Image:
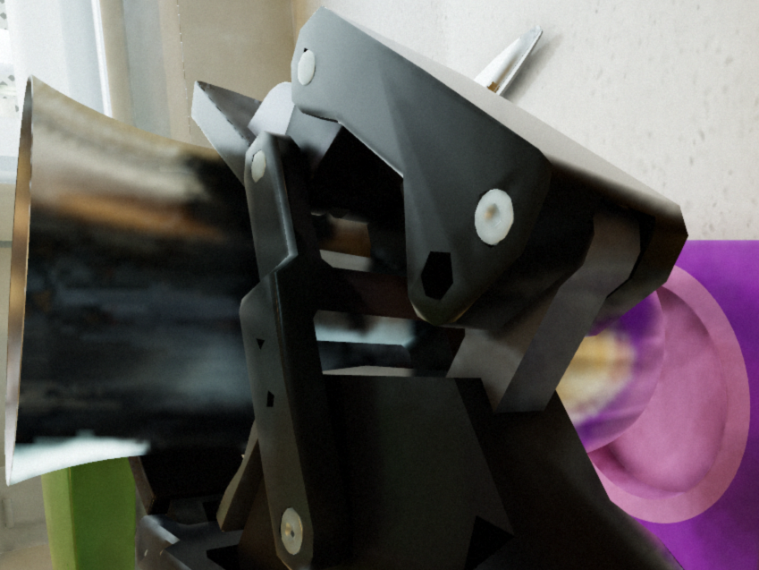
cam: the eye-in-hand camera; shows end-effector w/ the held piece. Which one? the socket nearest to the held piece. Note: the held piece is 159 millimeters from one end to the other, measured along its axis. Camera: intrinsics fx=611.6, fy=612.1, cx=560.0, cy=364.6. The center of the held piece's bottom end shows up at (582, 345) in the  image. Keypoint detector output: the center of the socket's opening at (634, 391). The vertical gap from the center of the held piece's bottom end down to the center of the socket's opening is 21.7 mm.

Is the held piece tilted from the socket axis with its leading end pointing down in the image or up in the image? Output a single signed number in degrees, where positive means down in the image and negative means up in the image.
+7
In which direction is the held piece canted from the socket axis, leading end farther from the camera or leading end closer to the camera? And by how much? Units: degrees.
8° farther
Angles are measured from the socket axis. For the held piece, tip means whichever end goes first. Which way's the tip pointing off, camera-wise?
Away from the camera.
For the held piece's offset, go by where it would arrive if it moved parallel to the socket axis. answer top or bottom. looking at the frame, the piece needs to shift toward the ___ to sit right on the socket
bottom
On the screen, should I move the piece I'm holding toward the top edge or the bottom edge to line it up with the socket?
bottom
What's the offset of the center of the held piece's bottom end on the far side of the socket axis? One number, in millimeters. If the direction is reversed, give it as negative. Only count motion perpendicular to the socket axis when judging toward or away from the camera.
+1.3
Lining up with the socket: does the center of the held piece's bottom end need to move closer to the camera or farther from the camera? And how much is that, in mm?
1.3 mm closer
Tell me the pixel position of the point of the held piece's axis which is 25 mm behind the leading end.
(532, 340)
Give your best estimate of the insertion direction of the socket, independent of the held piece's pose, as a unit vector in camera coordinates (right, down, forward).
[0.80, -0.10, 0.60]
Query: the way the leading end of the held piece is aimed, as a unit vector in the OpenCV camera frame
[0.72, 0.04, 0.69]
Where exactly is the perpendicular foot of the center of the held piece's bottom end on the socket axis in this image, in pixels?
(592, 398)
